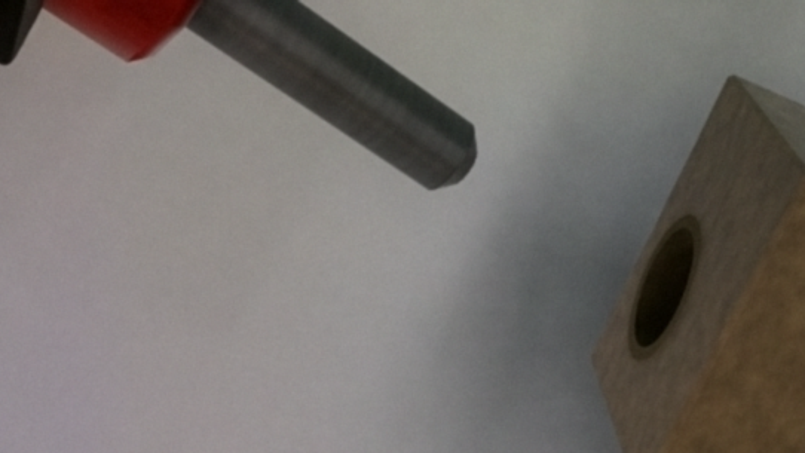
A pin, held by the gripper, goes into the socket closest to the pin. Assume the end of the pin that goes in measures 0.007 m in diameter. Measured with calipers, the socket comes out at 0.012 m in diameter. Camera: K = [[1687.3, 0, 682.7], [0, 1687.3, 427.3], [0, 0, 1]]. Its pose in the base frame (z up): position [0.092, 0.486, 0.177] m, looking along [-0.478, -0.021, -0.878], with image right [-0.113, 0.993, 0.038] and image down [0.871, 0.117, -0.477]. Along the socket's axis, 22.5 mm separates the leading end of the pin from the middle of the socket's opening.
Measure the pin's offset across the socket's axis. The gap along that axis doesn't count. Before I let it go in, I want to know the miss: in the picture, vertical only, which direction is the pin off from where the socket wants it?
Up

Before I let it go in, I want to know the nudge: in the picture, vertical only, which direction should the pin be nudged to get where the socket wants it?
Down

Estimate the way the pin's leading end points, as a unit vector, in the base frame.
[0.08, 0.76, -0.64]

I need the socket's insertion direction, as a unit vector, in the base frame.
[0.00, 0.90, -0.43]

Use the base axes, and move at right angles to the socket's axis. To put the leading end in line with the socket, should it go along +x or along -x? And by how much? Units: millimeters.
+x, 1.0 mm

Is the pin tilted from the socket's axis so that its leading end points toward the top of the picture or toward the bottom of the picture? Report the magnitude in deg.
Down, 12 degrees

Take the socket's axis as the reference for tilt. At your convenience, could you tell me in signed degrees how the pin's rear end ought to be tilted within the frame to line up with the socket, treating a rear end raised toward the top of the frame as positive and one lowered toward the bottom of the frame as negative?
-12°

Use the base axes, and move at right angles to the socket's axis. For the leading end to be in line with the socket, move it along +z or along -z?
-z

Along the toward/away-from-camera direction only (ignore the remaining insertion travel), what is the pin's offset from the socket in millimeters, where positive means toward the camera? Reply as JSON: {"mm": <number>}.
{"mm": 3.3}

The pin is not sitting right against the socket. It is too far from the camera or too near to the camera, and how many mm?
Too near to the camera, by 3.3 mm.

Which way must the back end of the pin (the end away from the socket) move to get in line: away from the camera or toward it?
Away from the camera

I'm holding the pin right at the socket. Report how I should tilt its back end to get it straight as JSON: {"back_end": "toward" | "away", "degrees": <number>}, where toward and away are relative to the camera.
{"back_end": "away", "degrees": 9}

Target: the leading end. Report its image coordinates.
(463, 166)

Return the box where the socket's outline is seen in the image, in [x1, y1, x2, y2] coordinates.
[634, 227, 693, 347]

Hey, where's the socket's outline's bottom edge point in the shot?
(640, 346)

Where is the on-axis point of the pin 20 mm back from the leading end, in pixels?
(271, 33)

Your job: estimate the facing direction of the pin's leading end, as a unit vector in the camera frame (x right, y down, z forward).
[0.72, 0.46, 0.51]

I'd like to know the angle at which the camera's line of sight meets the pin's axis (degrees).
70 degrees

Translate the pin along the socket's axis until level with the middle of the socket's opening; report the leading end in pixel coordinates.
(688, 255)
